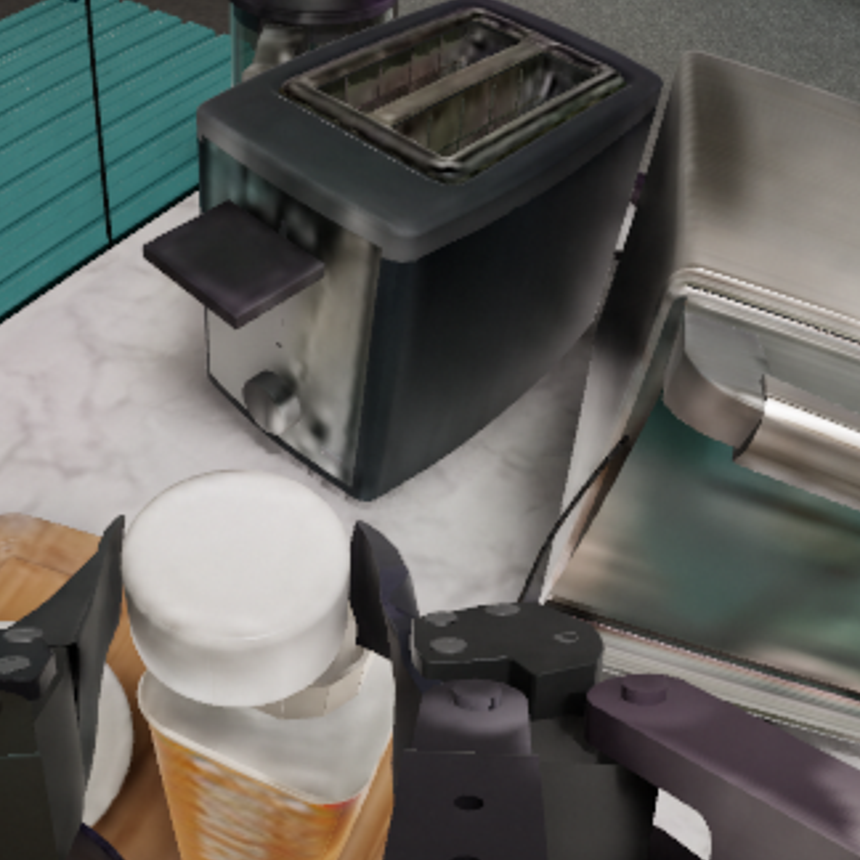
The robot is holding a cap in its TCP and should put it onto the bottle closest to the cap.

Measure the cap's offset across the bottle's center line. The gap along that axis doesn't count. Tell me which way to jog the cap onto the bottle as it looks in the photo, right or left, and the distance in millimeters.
Right, 12.5 millimeters
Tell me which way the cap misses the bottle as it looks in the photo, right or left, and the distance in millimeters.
Left, 12.5 millimeters
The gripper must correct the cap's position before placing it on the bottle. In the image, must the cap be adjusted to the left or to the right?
To the right
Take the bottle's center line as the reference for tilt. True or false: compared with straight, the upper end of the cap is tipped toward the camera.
False
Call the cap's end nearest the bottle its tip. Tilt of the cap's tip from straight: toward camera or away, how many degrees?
Toward, 7°
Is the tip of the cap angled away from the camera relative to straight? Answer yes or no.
no
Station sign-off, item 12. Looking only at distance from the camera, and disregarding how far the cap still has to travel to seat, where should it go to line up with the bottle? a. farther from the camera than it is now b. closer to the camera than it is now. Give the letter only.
a
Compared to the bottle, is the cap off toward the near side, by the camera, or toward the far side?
Toward the near side, 13.9 mm.
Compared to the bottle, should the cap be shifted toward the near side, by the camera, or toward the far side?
Toward the far side, 13.9 mm.
